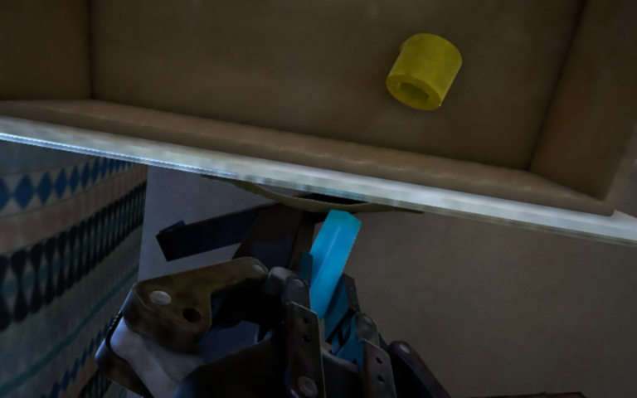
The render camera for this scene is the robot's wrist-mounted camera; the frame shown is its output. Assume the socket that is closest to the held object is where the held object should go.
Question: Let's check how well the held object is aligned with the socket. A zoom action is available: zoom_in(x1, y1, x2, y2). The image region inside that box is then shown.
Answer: zoom_in(230, 40, 520, 330)
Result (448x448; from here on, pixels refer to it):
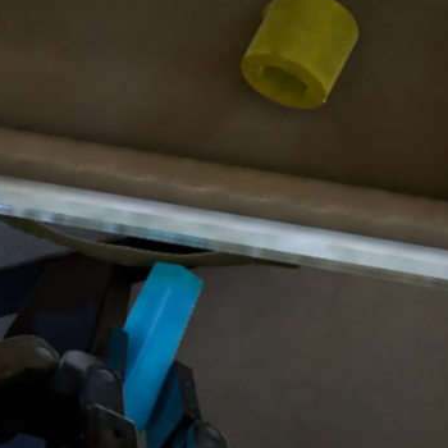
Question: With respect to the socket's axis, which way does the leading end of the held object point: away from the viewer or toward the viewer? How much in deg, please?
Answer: away, 21 degrees
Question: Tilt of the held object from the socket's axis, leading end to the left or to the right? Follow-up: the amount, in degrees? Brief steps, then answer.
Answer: Leading end at (178, 275)
50 mm back along its center line: (128, 393)
If it were straight, that would be at (117, 390)
The difference has a component of 10.3 px to the right
At about 2.74 px/mm, that's 10.3 / 2.74 = 3.8 mm
Its tail end leans asin(3.8 / 50) = 4° that way, so its leading end points to the left
So: left, 4 degrees
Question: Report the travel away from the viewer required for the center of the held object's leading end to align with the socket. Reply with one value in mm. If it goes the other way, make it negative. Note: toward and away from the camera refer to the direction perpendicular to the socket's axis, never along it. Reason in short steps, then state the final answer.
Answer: Leading end at (178, 275), socket at (282, 82)
Gap along the axis ≈ 91.3 mm
Pushed straight in, it lands at (283, 79)
Its miss has a component of 3.0 px toward the viewer
Scale that way ≈ 1.19 px/mm
Offset = 3.0 / 1.19 = 2.5 mm
So: 2.5
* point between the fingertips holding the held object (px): (137, 367)
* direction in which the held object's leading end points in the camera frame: [0.39, -0.80, 0.46]
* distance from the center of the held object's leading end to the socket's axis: 2.6 mm
